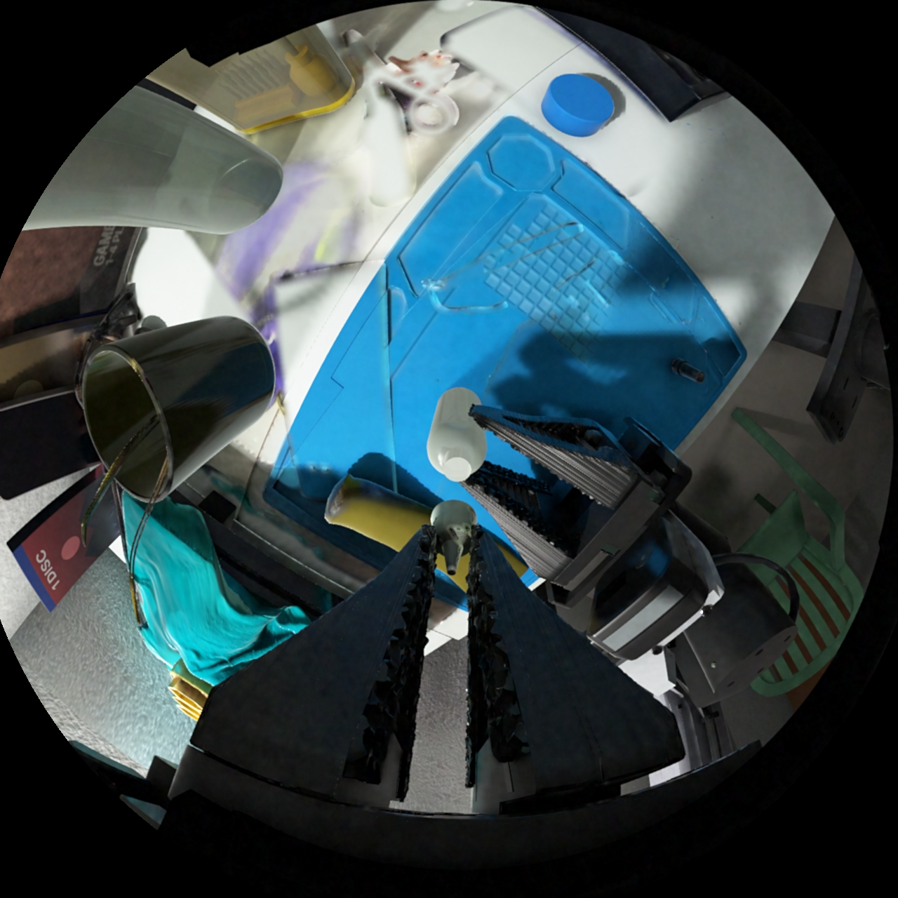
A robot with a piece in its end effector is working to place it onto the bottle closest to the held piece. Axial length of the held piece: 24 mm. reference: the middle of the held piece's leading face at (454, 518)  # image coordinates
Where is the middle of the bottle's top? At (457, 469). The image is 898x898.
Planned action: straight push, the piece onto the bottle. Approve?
No. Move the piece 2.9 mm to the near side. Then push it straight on.
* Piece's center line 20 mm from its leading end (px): (451, 562)
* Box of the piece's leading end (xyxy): [431, 499, 477, 535]
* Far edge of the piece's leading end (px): (453, 535)
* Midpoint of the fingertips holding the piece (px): (453, 542)
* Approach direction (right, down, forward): [0.04, -0.44, 0.90]
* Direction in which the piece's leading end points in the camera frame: [0.05, -0.45, 0.89]
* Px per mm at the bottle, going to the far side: 2.2
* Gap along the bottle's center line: 26.8 mm
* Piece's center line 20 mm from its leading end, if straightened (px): (451, 561)
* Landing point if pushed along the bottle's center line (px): (456, 476)
